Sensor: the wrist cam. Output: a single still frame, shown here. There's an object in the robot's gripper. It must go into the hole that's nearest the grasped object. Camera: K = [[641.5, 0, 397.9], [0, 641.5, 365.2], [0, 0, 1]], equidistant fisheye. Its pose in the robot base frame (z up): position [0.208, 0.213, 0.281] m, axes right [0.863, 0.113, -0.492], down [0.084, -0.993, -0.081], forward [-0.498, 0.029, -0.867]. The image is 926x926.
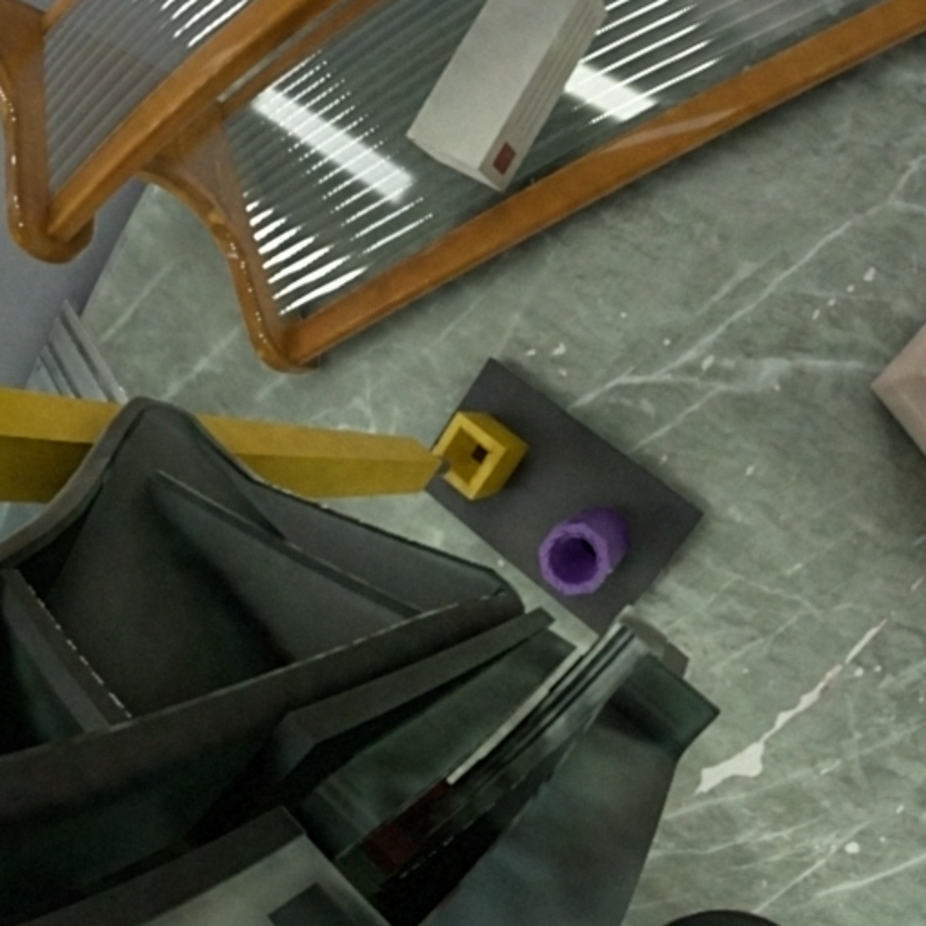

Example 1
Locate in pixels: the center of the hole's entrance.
[464, 455]
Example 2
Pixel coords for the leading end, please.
[444, 465]
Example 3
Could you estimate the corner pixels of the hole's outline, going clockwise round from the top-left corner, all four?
[460, 427], [491, 451], [468, 484], [438, 460]
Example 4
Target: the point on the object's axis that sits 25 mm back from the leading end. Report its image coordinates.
[413, 465]
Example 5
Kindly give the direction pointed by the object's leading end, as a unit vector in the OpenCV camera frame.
[0.49, 0.14, 0.86]
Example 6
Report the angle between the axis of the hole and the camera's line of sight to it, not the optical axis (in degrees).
24
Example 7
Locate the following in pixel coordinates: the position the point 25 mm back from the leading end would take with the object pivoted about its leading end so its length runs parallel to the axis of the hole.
[412, 469]
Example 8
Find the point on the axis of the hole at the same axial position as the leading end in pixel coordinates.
[441, 458]
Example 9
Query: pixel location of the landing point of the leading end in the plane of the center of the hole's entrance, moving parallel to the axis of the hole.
[467, 462]
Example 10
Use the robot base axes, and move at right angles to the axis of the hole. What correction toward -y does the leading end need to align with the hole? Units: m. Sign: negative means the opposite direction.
-0.0026
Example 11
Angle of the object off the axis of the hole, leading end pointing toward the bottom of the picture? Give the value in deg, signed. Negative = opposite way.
4
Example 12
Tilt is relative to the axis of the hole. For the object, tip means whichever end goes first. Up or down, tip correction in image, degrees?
Up 4°
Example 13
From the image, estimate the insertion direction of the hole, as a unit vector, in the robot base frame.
[0.00, 0.00, -1.00]
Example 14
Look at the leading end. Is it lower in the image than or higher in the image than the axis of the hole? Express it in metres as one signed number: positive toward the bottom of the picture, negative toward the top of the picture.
0.0028
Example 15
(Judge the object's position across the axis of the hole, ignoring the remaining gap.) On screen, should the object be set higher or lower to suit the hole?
higher
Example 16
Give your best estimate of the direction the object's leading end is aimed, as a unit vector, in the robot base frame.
[0.00, -0.06, -1.00]
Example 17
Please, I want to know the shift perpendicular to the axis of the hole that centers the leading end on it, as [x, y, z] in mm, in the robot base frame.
[-1.4, 2.6, 0.0]
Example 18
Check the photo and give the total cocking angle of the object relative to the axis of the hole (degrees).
4
